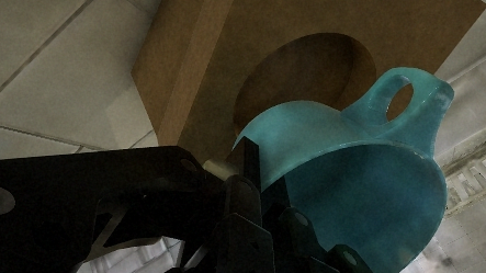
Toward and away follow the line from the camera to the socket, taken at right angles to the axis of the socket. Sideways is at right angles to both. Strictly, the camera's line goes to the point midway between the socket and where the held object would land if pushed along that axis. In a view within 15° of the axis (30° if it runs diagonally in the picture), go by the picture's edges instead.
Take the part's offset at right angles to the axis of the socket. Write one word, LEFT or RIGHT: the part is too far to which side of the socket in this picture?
LEFT
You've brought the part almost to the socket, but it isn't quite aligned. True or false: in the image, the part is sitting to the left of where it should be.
True
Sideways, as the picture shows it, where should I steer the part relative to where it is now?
Further right
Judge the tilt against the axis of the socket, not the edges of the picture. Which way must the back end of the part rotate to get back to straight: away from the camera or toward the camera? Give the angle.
Away from the camera, 9.1°
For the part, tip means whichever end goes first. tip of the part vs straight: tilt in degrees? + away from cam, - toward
+9.1°
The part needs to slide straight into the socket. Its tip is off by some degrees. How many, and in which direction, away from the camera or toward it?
9.1 degrees, away from the camera.
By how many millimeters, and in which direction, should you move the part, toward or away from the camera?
15.3 mm toward the camera
